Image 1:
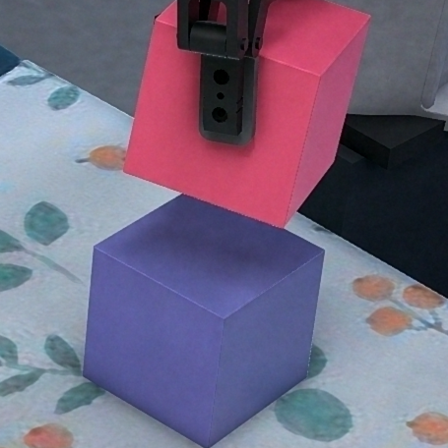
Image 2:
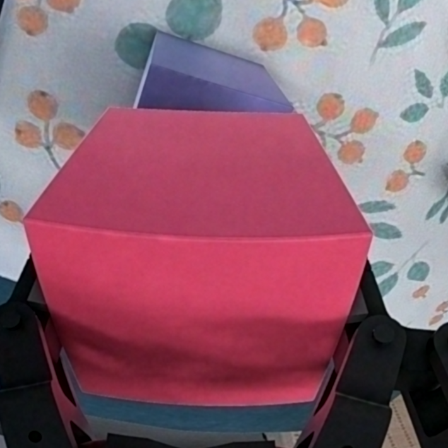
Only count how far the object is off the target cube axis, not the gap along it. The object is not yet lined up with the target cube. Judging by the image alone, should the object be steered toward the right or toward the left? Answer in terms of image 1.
Toward the left
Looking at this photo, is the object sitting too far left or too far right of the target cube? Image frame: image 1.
It's sitting too far right.
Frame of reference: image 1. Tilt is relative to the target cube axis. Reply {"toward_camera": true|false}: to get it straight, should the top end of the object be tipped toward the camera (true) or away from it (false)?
{"toward_camera": true}
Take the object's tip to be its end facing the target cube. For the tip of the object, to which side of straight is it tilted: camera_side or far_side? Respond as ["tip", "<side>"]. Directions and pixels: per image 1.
["tip", "camera_side"]
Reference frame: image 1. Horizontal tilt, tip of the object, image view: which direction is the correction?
Right
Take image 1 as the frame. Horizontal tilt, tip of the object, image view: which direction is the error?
Left
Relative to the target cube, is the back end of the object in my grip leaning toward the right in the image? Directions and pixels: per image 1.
Yes
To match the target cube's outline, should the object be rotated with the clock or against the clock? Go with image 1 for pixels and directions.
with
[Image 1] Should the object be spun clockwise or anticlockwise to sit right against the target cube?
clockwise
